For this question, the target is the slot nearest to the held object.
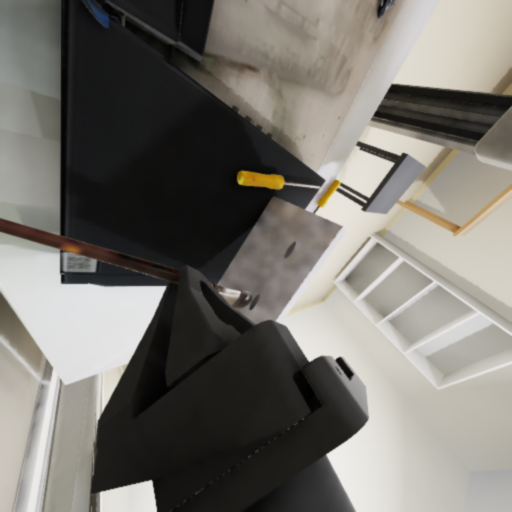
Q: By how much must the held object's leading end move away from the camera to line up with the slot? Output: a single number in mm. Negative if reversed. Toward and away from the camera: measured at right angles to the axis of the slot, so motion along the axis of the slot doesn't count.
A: 1.9
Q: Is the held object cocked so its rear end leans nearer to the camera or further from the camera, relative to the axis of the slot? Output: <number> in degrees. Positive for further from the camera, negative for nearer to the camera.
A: -10
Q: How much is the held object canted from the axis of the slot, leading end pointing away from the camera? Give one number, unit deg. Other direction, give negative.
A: 10
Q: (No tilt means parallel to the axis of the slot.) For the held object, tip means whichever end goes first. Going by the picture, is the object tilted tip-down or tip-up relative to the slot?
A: tip-down
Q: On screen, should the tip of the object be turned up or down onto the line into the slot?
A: up
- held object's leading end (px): [250, 302]
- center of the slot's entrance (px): [254, 302]
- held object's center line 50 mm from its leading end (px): [223, 293]
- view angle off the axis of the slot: 37 deg
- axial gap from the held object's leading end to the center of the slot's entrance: 10.8 mm
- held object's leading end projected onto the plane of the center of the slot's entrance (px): [255, 303]
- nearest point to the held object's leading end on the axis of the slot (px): [248, 301]
